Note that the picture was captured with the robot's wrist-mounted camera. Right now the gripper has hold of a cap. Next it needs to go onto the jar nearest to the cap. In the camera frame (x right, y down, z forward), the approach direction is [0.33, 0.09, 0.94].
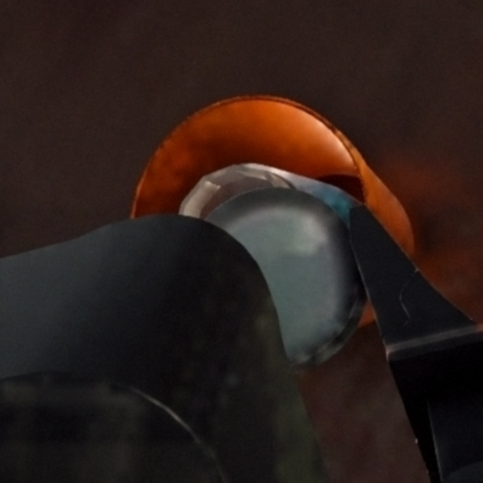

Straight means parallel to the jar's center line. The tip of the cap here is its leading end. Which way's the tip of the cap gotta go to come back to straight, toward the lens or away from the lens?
Toward

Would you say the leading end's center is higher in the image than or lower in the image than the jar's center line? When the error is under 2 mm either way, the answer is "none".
lower

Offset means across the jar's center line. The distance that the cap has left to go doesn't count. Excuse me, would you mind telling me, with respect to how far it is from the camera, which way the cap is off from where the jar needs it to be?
Too near the camera

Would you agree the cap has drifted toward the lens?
Yes

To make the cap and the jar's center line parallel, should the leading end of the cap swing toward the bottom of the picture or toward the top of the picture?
up

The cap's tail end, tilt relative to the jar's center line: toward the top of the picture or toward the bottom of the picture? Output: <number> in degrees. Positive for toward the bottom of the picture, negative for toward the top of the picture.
-11
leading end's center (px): (281, 286)
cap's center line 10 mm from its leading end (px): (270, 276)
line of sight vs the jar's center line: 27°
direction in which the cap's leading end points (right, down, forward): [0.19, 0.26, 0.95]
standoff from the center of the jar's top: 0.0130 m
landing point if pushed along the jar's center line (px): (301, 289)
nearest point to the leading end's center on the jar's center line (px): (211, 226)
